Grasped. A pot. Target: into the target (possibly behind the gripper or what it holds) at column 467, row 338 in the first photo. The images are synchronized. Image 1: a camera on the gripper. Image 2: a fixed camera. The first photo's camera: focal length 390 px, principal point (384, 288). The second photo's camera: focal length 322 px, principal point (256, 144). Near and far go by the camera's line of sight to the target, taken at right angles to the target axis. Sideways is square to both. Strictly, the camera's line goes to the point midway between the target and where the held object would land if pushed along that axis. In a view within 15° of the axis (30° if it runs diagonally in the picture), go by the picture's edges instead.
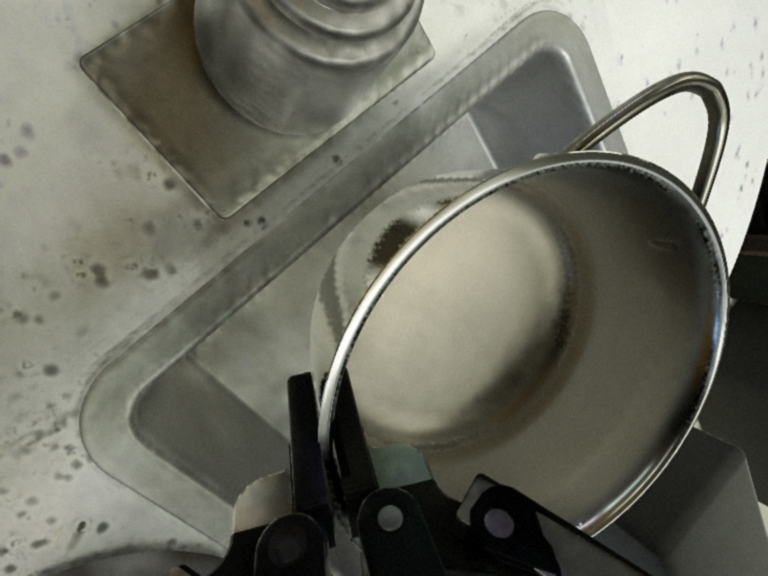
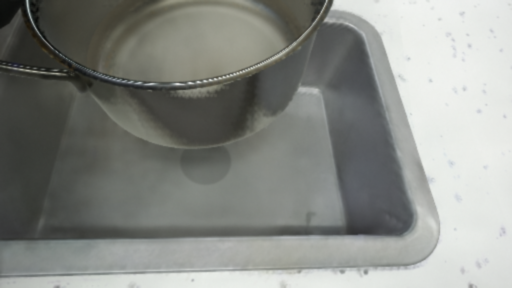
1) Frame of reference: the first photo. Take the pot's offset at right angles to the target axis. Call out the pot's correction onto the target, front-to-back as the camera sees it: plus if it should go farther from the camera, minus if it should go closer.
+20 mm
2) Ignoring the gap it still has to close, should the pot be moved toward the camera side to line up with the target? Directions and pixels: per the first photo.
No
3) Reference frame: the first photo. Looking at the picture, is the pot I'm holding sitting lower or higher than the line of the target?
higher
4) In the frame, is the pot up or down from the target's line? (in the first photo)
It's up from the line in the frame.
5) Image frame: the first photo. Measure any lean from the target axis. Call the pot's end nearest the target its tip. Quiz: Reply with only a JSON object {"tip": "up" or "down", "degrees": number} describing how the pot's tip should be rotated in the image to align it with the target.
{"tip": "down", "degrees": 8}
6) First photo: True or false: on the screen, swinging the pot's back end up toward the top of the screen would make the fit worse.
False
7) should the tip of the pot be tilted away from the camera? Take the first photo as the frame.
no
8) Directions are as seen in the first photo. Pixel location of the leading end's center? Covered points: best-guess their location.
(450, 319)
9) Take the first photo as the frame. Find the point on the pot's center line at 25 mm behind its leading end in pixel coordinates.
(483, 344)
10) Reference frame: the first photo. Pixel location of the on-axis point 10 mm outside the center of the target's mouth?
(481, 345)
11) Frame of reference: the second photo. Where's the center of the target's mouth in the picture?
(207, 100)
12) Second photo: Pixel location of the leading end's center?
(202, 64)
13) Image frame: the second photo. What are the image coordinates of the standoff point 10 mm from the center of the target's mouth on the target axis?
(207, 89)
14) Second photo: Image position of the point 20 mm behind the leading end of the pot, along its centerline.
(197, 39)
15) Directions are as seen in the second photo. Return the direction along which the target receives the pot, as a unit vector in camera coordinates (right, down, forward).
[-0.16, 0.48, 0.86]
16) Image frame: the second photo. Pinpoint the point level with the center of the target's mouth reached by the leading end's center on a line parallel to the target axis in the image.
(202, 74)
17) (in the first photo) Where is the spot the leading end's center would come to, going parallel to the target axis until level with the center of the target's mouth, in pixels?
(440, 314)
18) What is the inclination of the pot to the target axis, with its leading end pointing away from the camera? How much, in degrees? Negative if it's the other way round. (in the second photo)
+1
